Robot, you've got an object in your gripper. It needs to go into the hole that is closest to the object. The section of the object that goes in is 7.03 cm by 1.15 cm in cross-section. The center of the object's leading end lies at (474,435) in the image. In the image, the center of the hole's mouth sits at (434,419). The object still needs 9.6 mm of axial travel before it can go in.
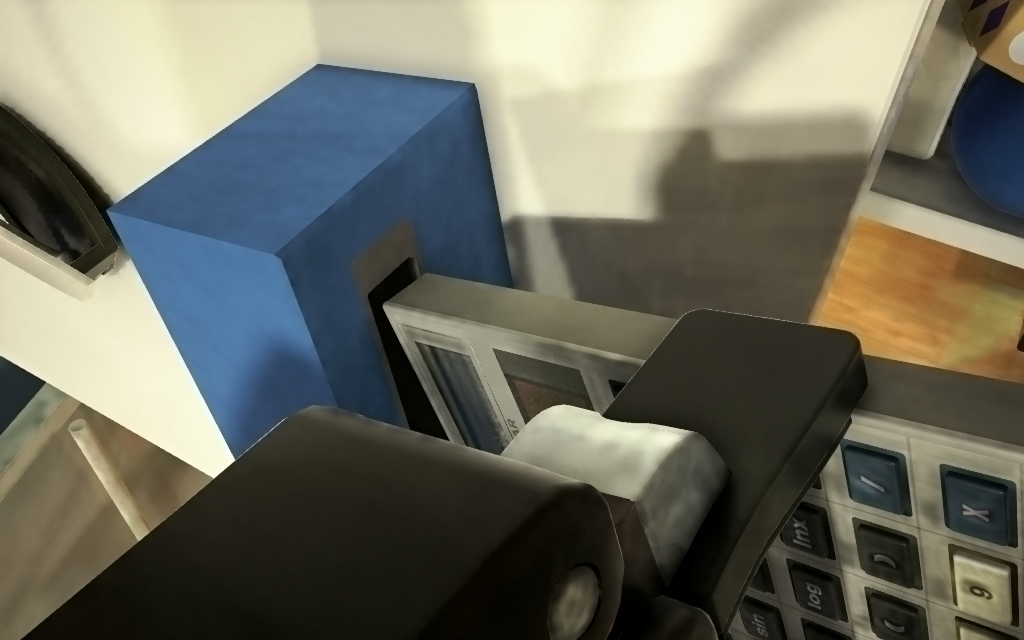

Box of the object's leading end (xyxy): [379, 266, 548, 575]
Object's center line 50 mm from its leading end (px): (707,516)
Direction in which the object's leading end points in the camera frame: [-0.73, -0.16, 0.67]
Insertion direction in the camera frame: [-0.85, -0.23, 0.47]
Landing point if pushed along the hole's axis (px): (433,421)
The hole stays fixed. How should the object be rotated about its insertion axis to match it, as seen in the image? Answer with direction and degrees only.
clockwise 1.6 degrees
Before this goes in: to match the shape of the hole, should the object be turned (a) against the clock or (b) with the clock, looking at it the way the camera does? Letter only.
b
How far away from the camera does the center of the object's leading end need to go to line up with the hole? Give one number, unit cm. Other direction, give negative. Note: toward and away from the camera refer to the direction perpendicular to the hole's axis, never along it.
0.03
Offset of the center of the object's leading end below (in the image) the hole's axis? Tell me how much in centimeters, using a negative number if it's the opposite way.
0.03
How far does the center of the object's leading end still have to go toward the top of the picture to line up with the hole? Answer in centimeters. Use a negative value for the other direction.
0.03
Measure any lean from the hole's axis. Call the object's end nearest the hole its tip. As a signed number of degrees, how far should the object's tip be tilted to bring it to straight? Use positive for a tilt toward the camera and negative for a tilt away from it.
+14.0°
